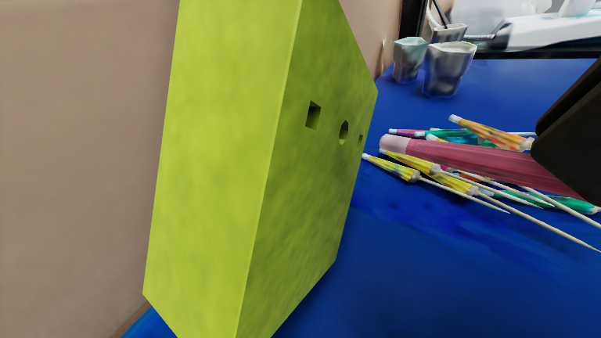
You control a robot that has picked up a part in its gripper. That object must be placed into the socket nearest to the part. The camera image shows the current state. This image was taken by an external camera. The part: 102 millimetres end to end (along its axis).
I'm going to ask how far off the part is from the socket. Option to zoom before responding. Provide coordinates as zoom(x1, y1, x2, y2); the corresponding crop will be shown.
zoom(280, 30, 540, 290)
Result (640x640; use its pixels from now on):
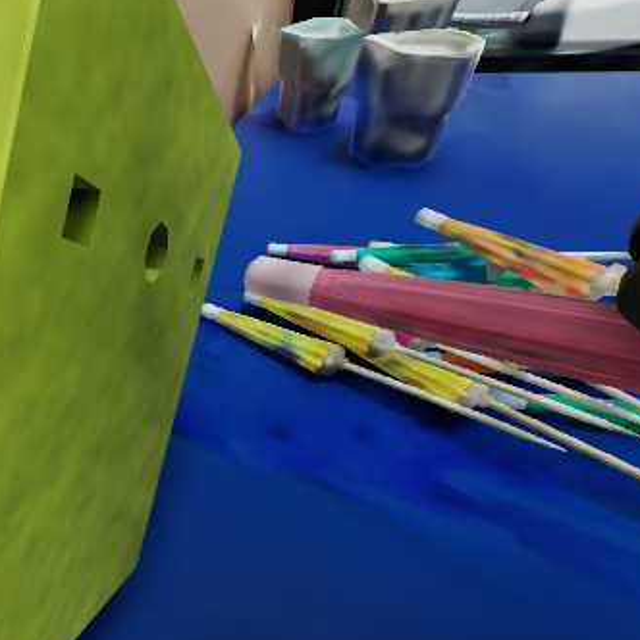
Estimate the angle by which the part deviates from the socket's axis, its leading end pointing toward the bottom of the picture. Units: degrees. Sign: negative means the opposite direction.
-2
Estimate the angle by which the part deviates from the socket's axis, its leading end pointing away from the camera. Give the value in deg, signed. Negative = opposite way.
+12
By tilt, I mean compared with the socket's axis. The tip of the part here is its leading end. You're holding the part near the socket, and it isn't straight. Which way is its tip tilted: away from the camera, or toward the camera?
away
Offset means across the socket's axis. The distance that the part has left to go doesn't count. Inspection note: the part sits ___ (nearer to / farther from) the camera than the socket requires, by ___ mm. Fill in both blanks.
Nearer to, 8.2 mm
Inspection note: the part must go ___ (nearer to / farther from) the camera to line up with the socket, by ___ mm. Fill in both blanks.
Farther from, 8.2 mm
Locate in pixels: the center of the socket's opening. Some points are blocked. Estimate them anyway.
x=156, y=252
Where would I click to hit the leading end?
x=248, y=274
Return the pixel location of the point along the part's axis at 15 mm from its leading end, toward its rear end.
x=383, y=300
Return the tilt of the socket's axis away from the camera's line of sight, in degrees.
71
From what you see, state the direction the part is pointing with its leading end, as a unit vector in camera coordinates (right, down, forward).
[-0.71, -0.29, 0.65]
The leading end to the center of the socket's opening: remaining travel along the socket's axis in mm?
15.5 mm
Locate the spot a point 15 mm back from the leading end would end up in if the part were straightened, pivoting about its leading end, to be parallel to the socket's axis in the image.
x=386, y=297
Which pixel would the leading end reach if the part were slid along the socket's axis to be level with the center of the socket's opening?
x=137, y=255
